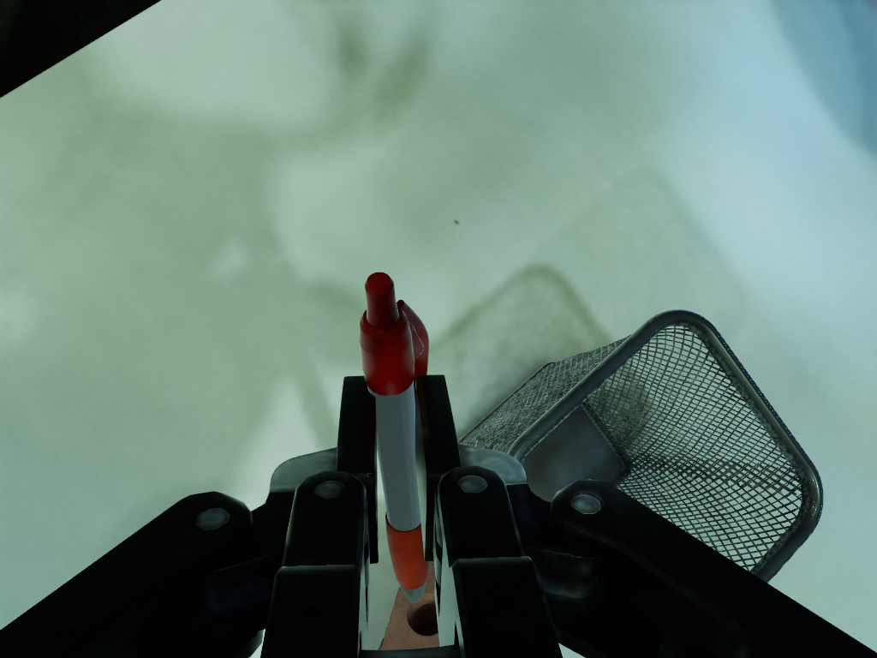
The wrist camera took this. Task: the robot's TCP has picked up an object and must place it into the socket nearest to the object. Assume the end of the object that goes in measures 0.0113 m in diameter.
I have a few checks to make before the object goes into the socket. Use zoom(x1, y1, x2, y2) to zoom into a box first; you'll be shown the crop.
zoom(340, 488, 510, 658)
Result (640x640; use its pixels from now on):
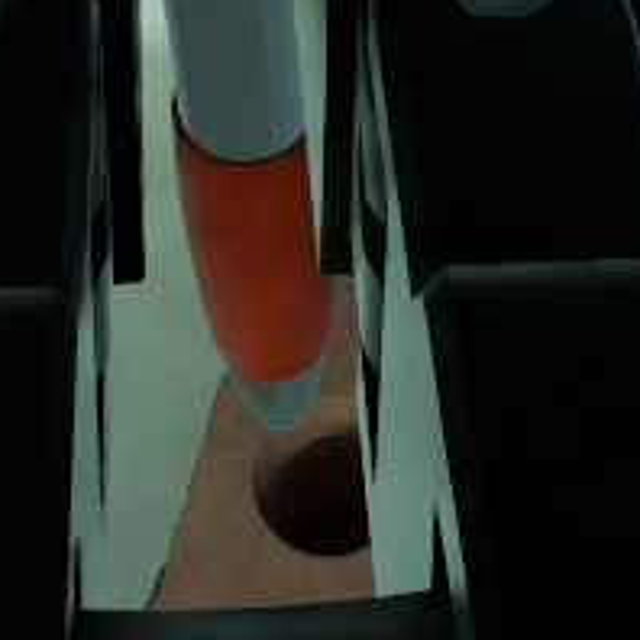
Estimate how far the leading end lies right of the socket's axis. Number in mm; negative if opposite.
-3
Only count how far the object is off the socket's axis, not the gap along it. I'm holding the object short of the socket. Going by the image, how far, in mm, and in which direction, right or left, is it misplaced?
3 mm, left
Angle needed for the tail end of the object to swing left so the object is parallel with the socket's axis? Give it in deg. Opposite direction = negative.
3
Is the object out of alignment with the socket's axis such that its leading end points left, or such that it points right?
Left
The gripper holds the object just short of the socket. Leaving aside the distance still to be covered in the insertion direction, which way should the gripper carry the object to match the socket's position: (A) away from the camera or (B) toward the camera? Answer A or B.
A
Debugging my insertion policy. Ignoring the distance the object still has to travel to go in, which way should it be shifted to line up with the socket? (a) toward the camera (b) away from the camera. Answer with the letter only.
b
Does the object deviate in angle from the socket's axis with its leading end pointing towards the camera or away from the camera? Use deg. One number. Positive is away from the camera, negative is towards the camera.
-1
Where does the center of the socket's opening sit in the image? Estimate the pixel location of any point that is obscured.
[331, 475]
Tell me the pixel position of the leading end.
[281, 408]
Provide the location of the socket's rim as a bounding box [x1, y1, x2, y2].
[252, 396, 409, 556]
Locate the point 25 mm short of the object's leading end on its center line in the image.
[267, 282]
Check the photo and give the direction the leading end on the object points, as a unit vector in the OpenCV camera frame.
[0.02, 0.68, 0.74]
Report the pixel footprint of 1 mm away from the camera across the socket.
10.6
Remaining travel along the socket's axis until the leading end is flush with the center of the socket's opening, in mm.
25 mm
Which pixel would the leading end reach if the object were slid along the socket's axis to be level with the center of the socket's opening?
[304, 506]
